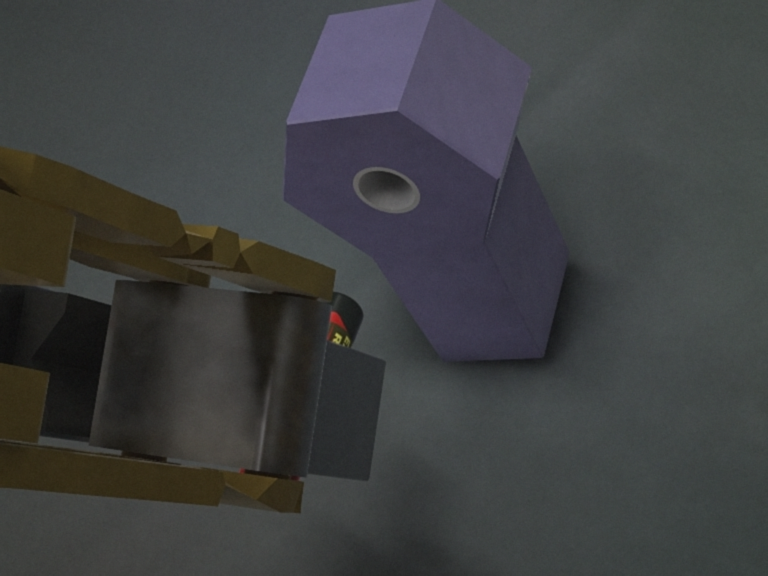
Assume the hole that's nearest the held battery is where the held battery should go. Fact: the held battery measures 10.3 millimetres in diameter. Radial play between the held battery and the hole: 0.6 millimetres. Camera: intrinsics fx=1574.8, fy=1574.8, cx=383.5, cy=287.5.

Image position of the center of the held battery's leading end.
[340, 304]

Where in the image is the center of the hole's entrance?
[386, 190]

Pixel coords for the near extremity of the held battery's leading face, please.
[345, 288]

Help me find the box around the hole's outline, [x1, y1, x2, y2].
[358, 170, 414, 209]

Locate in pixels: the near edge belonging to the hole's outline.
[392, 173]

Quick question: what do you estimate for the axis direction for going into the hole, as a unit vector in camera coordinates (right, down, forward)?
[0.26, -0.79, 0.56]

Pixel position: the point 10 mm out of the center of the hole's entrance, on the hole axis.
[373, 229]

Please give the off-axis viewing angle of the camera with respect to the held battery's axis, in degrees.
52.4 degrees

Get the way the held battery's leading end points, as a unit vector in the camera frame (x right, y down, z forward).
[0.29, -0.73, 0.63]

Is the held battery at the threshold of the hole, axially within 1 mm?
no

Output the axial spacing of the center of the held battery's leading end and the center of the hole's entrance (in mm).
23.7 mm

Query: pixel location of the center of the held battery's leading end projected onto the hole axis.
[354, 285]

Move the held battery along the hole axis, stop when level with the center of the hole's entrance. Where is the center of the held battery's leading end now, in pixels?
[372, 211]

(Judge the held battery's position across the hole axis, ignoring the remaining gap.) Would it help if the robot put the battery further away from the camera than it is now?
No

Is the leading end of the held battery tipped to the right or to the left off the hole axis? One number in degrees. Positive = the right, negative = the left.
+2.7

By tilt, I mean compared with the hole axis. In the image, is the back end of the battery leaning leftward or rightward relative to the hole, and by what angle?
Leftward, 2.7°
